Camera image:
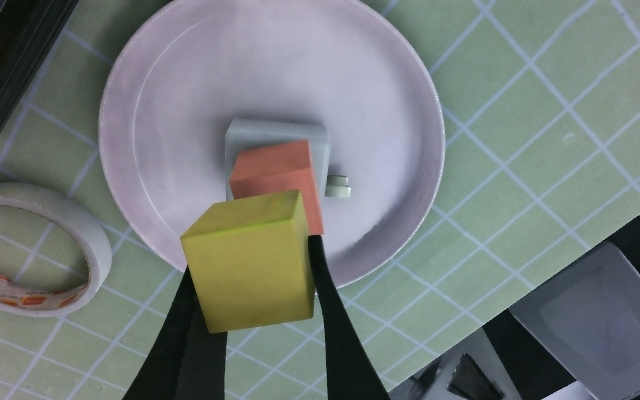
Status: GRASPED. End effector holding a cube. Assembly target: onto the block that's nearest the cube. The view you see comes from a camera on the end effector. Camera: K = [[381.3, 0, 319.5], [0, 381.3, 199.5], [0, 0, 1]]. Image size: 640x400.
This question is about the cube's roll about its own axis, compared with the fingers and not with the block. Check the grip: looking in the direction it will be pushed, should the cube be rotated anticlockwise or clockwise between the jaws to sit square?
It should be rotated clockwise between the jaws.

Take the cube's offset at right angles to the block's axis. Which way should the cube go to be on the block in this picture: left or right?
right

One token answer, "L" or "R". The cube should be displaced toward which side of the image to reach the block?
R

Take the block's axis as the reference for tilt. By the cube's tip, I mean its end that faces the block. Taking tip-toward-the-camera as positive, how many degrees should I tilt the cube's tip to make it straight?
12 degrees

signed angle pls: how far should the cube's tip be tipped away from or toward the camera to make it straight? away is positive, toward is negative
-12°

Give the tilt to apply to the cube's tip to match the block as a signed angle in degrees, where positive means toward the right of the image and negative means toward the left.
-6°

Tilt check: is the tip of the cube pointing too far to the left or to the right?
right

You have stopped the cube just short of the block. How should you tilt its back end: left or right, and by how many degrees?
Right, 6°
